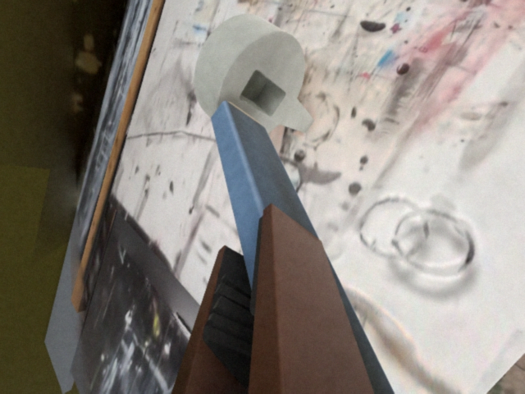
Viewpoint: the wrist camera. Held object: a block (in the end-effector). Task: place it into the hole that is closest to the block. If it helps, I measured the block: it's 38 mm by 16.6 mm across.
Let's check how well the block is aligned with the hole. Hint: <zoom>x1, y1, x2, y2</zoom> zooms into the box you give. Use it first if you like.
<zoom>130, 0, 400, 270</zoom>
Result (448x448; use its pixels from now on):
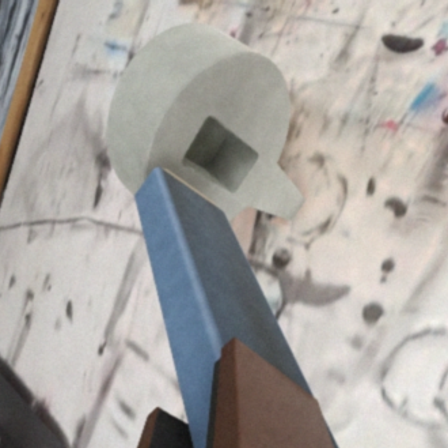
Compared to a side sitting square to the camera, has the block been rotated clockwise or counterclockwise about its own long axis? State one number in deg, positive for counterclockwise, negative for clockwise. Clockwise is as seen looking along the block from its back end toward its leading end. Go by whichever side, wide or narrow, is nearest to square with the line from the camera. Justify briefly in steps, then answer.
Across its leading end, its midline runs from (168, 213) to (191, 185)
Square to the camera, that would run from (162, 206) to (196, 193)
So it's rolled about 33° counterclockwise
Answer: 33
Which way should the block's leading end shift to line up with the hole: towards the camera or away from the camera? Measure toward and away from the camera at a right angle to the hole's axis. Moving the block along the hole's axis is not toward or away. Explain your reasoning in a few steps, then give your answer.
Leading end at (179, 199), hole at (223, 158)
Gap along the axis ≈ 8.3 mm
Pushed straight in, it lands at (168, 189)
Its miss has a component of 25.5 px towards the camera
Scale that way ≈ 1.57 px/mm
Offset = 25.5 / 1.57 = 16.2 mm
Answer: away
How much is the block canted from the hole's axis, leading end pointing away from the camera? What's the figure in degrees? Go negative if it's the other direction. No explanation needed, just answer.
20
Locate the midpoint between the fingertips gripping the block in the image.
(230, 411)
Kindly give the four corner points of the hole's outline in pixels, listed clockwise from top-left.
(209, 112), (260, 155), (234, 194), (179, 163)
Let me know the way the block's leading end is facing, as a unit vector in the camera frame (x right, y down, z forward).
[-0.27, -0.75, 0.61]
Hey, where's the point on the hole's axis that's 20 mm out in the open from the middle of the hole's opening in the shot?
(251, 181)
